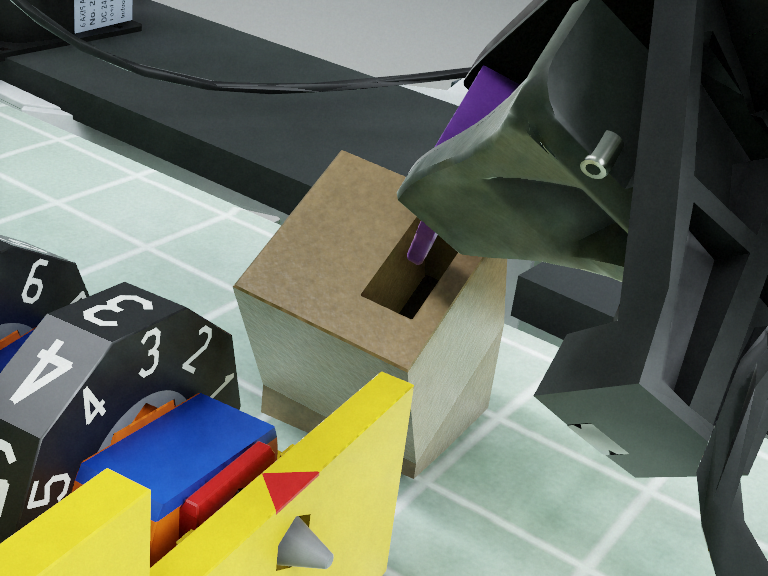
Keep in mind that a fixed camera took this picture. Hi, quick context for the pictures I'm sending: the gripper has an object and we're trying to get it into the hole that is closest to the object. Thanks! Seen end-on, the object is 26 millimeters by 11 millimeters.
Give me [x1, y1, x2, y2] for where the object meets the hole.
[330, 70, 630, 370]
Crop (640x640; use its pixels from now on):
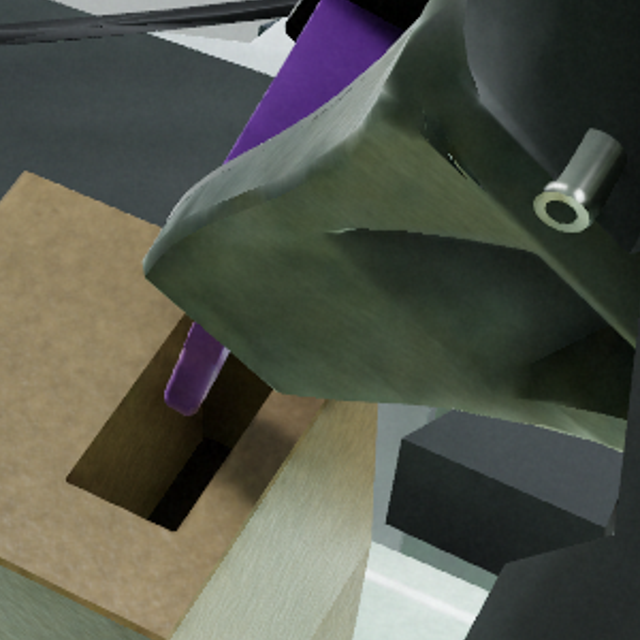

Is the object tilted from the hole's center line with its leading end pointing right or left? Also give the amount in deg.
12 deg left

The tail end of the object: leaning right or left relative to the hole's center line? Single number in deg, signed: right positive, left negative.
12

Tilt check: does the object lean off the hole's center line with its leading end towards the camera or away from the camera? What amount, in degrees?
11 deg away

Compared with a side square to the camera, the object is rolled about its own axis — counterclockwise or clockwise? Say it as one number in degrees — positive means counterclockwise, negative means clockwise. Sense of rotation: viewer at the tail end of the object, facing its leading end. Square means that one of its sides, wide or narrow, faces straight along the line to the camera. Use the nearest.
-5

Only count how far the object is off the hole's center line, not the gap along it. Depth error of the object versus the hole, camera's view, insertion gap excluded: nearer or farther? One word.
farther

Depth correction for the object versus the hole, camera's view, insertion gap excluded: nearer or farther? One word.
nearer

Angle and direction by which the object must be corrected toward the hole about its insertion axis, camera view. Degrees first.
4° clockwise
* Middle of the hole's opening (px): (186,410)
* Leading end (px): (221,332)
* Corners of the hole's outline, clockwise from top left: (196,296), (305,343), (175,533), (63,480)
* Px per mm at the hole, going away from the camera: 7.3
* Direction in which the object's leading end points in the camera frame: [-0.16, 0.39, 0.91]
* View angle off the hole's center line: 36 deg
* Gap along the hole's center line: 3 mm
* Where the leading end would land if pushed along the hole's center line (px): (222,350)
